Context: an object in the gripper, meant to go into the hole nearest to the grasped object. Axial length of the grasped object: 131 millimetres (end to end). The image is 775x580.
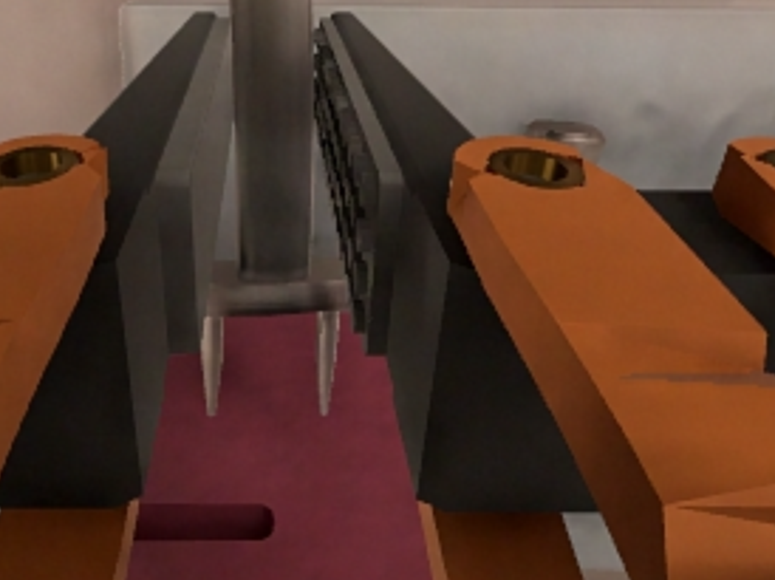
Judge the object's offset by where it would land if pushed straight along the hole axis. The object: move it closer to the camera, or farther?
Closer
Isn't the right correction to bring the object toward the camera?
Yes
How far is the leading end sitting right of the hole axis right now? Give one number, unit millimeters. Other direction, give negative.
14.9
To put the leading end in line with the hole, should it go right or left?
left
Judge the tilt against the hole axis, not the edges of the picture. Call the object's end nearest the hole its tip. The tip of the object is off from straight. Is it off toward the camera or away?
toward
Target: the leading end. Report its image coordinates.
(267, 413)
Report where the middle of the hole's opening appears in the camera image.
(196, 522)
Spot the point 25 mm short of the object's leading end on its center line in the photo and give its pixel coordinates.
(267, 308)
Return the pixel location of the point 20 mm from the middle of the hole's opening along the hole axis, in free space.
(193, 443)
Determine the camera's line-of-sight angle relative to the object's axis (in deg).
51
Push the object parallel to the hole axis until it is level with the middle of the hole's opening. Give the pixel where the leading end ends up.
(267, 448)
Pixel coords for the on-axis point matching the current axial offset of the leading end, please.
(195, 485)
